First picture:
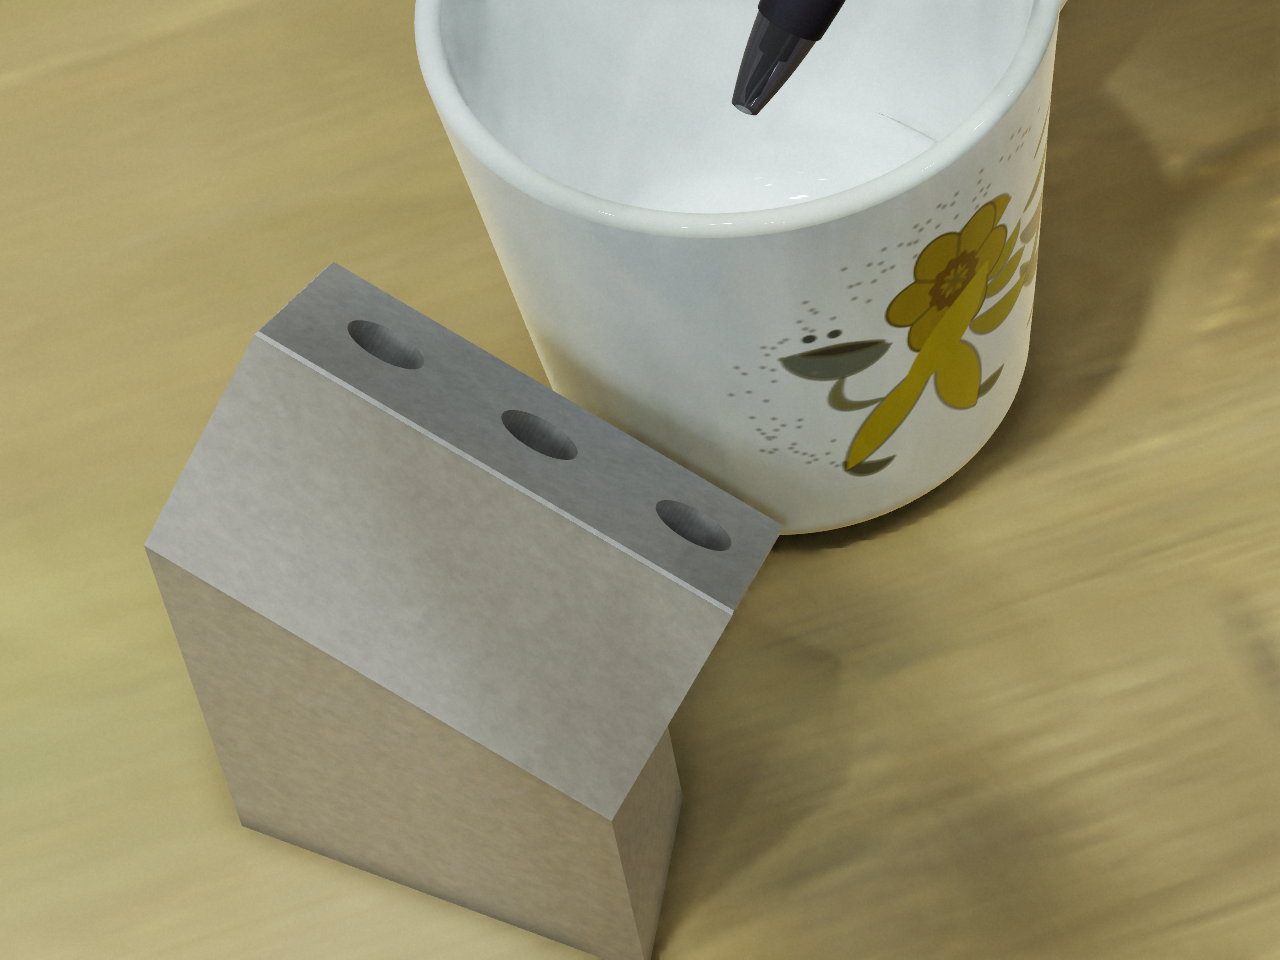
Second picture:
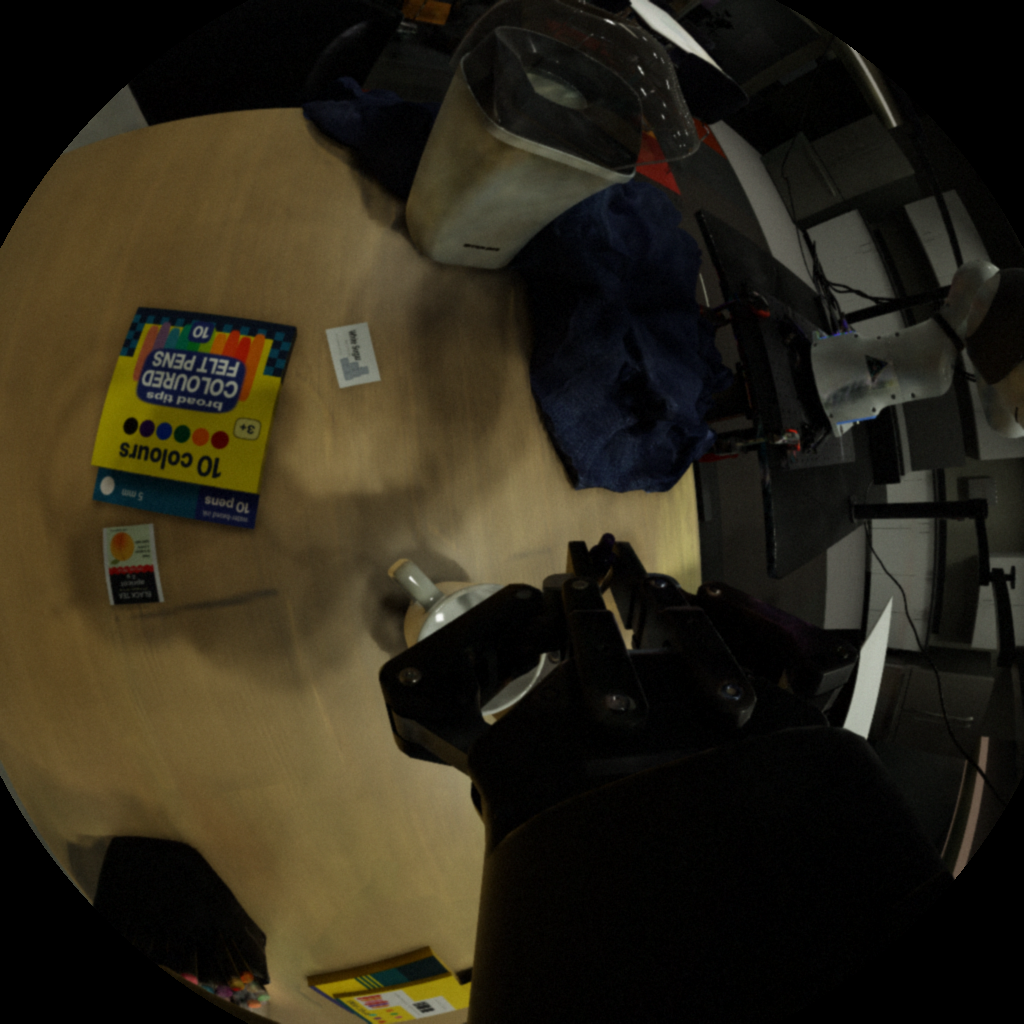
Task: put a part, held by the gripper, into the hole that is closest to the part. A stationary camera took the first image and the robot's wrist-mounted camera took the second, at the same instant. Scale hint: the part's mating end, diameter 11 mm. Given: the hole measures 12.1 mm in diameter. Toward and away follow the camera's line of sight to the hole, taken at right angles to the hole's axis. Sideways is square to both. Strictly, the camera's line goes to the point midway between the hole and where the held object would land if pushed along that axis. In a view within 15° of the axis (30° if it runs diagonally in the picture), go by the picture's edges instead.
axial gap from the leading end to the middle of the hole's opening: 55.5 mm
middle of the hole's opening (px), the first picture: (539, 434)
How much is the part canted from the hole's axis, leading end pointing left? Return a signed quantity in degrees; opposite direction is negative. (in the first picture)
-1
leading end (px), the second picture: (554, 658)
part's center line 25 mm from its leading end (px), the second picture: (560, 646)
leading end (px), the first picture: (743, 109)
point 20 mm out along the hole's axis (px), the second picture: (549, 677)
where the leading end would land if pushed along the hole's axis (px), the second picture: (544, 680)
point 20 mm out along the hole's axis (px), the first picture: (604, 318)
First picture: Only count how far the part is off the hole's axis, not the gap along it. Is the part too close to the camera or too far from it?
Too far
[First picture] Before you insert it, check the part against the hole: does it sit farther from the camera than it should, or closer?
Farther
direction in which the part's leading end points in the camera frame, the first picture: [-0.44, 0.82, 0.38]
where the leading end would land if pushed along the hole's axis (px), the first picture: (559, 438)
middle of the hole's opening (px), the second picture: (546, 684)
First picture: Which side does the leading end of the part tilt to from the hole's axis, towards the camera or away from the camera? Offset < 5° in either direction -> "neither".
neither
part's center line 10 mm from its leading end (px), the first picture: (776, 47)
